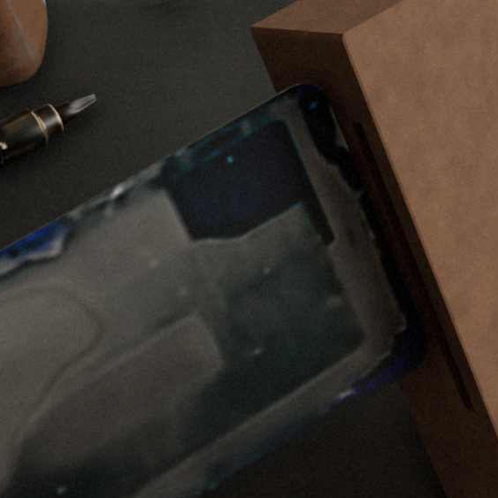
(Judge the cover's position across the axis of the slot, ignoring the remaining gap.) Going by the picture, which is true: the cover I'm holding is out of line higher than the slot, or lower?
higher
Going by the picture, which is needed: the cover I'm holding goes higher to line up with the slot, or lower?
lower
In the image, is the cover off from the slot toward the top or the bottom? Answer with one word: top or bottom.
top
